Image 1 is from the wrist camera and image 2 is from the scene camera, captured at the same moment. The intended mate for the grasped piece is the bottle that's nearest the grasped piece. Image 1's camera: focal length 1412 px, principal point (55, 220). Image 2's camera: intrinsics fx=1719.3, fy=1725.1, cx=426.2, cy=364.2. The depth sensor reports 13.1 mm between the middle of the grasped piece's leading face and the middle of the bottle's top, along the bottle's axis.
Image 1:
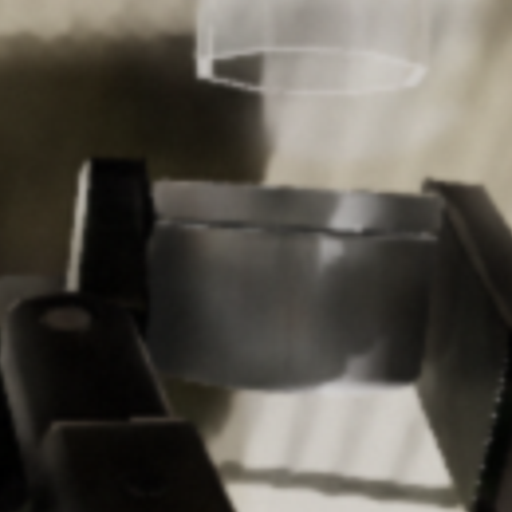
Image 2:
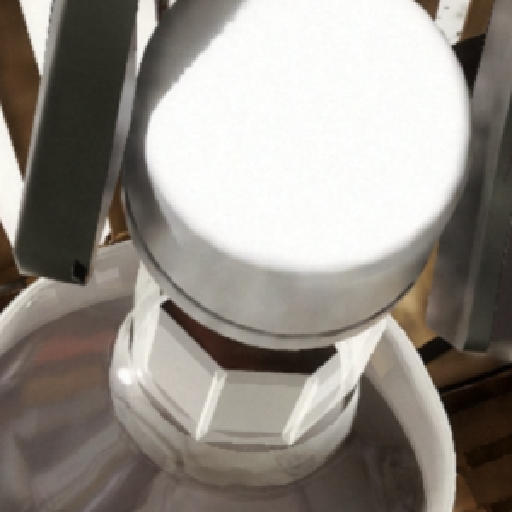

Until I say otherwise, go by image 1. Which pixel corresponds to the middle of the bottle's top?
(309, 73)

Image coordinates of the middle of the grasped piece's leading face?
(296, 187)

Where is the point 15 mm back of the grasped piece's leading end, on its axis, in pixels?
(288, 324)

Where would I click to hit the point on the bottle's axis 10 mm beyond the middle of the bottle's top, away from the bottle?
(304, 162)

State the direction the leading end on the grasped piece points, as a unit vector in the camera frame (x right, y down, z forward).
[0.05, -1.00, -0.04]

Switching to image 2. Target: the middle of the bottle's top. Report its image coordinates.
(268, 275)

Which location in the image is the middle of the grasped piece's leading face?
(280, 192)

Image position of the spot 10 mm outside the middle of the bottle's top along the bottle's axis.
(283, 230)

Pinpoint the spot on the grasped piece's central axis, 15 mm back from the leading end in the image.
(307, 131)

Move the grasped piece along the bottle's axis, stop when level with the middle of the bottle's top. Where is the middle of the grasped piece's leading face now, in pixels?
(260, 253)

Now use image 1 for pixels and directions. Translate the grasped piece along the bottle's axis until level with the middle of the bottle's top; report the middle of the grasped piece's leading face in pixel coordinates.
(302, 68)

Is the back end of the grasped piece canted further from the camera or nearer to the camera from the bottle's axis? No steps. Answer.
further

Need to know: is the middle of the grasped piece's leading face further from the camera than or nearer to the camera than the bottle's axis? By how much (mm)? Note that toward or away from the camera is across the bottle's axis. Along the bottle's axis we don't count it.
nearer, 2.5 mm

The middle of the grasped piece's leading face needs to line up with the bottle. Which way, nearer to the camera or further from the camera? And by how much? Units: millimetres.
further, 2.5 mm
